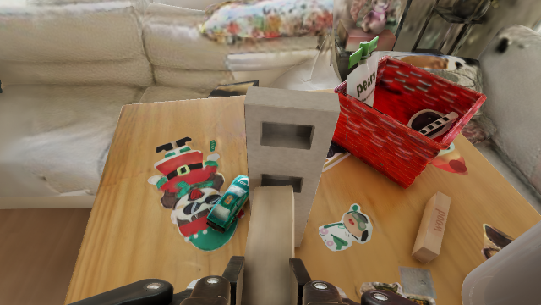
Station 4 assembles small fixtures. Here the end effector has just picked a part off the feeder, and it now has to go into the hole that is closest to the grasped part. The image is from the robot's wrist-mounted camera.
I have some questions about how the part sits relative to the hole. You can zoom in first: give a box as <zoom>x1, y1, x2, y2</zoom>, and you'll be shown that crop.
<zoom>150, 105, 350, 305</zoom>
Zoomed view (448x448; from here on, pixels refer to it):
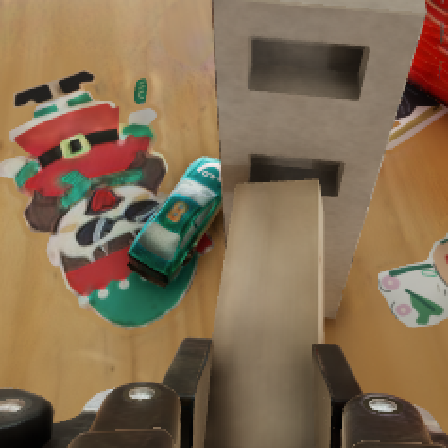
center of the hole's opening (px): (294, 176)
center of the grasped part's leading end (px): (280, 197)
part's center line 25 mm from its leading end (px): (275, 266)
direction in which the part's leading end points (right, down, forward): [0.07, -0.63, 0.77]
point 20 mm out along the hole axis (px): (289, 232)
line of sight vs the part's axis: 48°
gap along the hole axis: 8.4 mm
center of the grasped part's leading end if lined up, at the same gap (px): (292, 198)
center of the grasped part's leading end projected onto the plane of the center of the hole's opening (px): (282, 174)

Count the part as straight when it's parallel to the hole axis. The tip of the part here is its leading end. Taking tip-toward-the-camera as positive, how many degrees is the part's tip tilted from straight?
-9 degrees

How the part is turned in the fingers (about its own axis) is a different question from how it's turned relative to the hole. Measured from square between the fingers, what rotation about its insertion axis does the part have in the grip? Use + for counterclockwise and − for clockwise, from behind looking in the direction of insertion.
11°

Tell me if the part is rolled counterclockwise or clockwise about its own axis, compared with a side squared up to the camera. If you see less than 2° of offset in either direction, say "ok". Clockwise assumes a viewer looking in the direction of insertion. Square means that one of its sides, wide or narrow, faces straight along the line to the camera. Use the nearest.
counterclockwise

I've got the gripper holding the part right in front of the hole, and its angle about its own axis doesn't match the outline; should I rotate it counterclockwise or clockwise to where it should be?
Rotate it 11° clockwise.

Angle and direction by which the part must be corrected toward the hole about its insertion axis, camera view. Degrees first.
11° clockwise

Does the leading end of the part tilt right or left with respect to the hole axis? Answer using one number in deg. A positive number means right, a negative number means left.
-1
